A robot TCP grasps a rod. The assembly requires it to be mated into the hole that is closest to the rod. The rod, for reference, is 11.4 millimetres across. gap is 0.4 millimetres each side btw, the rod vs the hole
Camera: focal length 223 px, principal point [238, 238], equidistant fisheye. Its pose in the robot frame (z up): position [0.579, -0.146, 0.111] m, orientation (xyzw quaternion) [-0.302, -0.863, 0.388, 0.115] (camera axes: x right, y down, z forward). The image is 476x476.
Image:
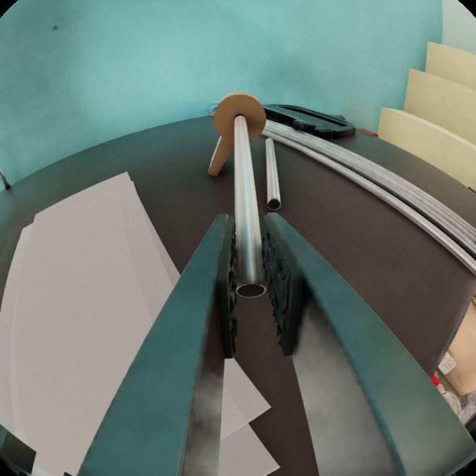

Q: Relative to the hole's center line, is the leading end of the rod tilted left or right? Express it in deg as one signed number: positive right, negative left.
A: 0
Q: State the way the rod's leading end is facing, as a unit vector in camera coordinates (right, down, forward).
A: [-0.02, -0.76, 0.65]
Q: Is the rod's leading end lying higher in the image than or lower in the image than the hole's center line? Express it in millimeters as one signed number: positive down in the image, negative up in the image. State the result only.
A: 0.2
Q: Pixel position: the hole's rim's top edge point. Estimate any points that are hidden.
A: [239, 113]
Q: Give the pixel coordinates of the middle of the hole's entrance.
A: [239, 119]
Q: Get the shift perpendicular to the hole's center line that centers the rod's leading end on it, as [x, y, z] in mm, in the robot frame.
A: [0.3, -0.2, 0.2]
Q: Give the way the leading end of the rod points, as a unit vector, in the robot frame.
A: [-0.60, -0.79, 0.13]
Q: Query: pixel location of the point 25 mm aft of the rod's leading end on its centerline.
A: [240, 129]
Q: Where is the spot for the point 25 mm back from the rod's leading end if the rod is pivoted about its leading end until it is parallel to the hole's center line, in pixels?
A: [240, 126]
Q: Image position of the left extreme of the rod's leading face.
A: [234, 120]
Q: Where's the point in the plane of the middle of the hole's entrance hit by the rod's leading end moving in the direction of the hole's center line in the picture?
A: [240, 119]
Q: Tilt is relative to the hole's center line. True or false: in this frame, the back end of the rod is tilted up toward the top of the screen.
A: False
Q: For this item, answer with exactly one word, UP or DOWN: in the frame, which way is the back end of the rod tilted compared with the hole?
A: DOWN
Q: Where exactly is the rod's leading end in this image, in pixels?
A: [240, 120]
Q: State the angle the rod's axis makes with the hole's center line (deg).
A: 7
